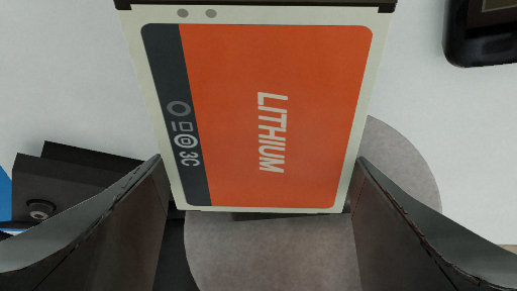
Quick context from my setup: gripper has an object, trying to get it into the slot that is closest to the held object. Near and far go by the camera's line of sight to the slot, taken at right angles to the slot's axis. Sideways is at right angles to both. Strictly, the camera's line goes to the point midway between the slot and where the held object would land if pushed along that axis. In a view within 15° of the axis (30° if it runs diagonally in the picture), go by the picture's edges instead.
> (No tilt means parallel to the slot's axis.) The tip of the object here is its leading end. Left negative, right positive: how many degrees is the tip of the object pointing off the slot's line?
-13°
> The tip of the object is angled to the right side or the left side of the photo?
It is angled to the left side.
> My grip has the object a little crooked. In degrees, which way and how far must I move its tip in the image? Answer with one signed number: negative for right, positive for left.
-13°
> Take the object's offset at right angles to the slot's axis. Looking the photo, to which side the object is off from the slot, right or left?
Left
